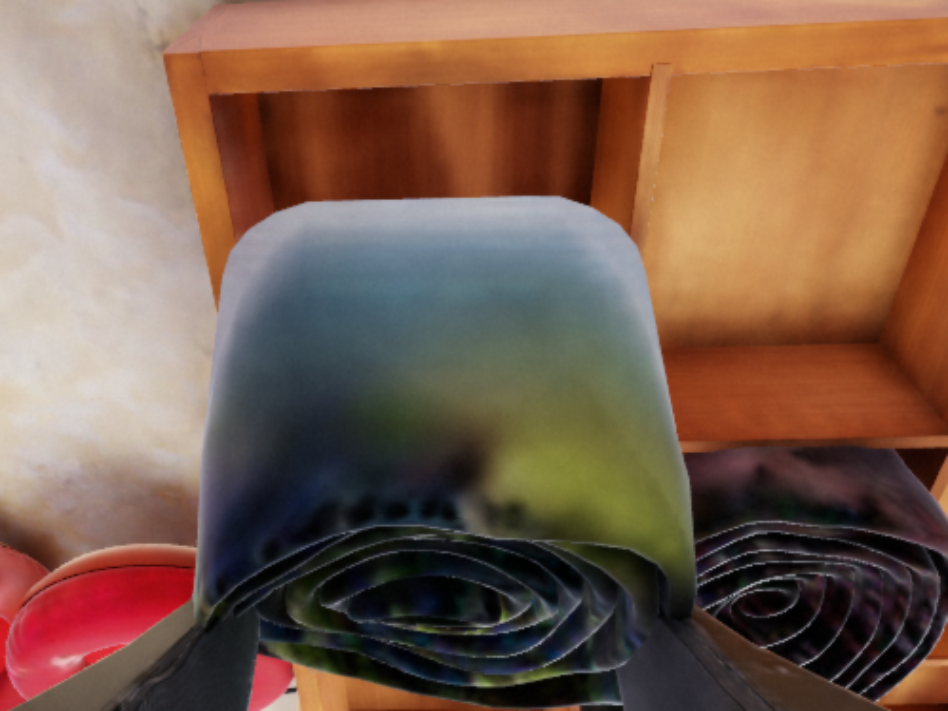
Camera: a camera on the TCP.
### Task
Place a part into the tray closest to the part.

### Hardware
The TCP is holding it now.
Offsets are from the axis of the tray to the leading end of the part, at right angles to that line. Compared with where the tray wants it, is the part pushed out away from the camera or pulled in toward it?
Pushed out
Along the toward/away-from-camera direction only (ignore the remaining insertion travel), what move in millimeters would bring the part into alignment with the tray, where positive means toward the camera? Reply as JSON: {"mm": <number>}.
{"mm": 5.9}
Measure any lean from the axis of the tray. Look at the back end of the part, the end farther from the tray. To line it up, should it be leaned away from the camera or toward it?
Toward it
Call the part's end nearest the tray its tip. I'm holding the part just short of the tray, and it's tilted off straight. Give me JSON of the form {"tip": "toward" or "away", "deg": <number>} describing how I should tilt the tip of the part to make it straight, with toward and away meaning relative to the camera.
{"tip": "away", "deg": 20.8}
